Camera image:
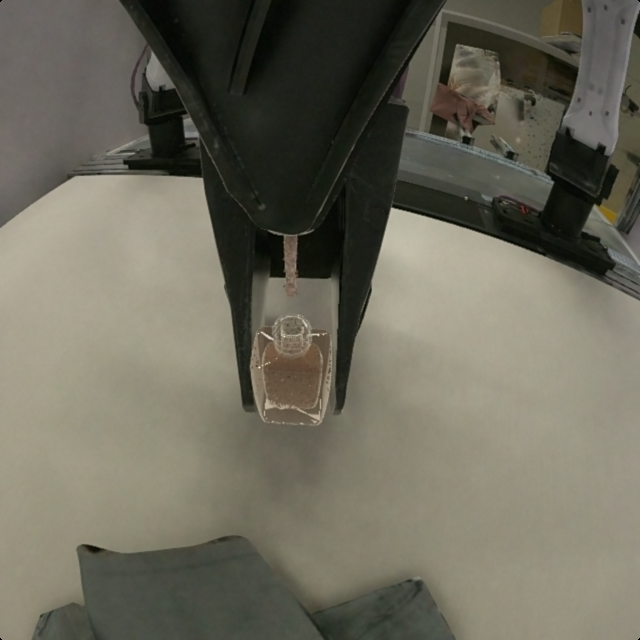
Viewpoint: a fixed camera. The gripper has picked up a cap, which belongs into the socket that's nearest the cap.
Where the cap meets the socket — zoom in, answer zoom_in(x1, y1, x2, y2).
zoom_in(240, 210, 380, 350)
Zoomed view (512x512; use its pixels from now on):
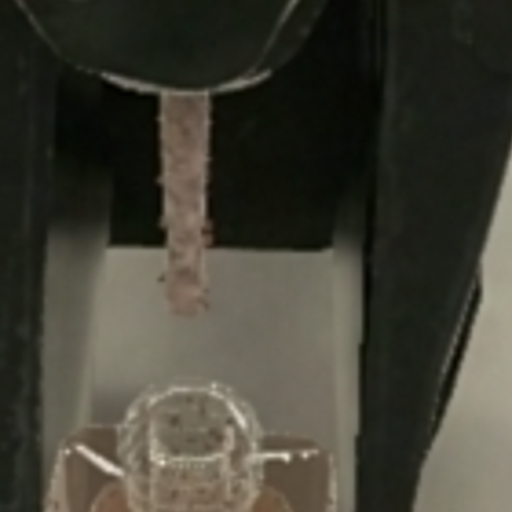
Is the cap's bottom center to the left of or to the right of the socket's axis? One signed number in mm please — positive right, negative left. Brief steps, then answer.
Bottom at [188, 311], socket at [190, 421]
Gap along the axis ≈ 1.0 mm
Pushed straight in, it lands at [188, 320]
Its miss has a component of 0.3 px left
Scale that way ≈ 11.95 px/mm
Offset = 0.3 / 11.95 = 0.0 mm
Final answer: 0.0
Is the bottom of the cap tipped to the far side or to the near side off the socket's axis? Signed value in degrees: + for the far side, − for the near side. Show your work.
If it were straight, the cap would be seen about 47° from end-on
It's seen about 51° from end-on
Its top leans 51 - 47 = 4° to the far side, so its bottom points to the near side
Final answer: -4
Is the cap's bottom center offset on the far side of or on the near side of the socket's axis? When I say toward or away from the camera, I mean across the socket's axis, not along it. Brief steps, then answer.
Bottom at [188, 311], socket at [190, 421]
Gap along the axis ≈ 1.0 mm
Pushed straight in, it lands at [188, 320]
Its miss has a component of 101.2 px to the far side
Scale that way ≈ 8.52 px/mm
Offset = 101.2 / 8.52 = 11.9 mm
Final answer: far side
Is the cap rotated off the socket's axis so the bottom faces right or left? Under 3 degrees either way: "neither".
neither
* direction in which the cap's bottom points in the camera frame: [-0.06, 0.72, 0.69]
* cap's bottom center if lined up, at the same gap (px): [190, 413]
